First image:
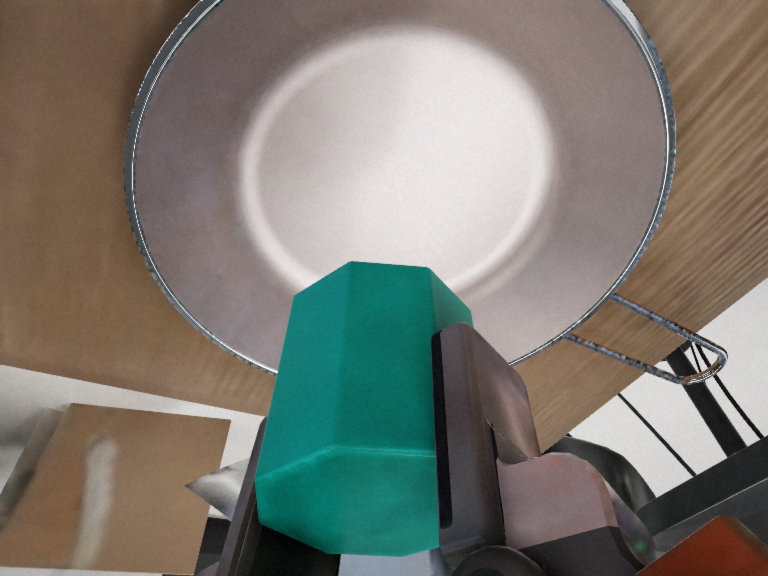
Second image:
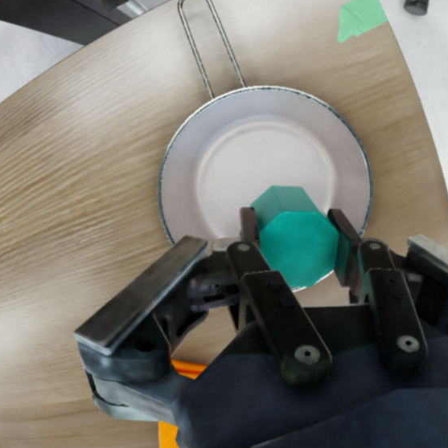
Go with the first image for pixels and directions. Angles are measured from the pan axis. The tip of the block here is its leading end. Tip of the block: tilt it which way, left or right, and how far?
5° to the left

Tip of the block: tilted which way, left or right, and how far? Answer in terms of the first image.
5° to the right

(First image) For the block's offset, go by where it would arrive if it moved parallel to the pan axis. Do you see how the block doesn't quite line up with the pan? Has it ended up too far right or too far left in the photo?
It's ended up too far left.

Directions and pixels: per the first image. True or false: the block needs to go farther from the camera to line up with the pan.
False

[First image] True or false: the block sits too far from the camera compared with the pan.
True
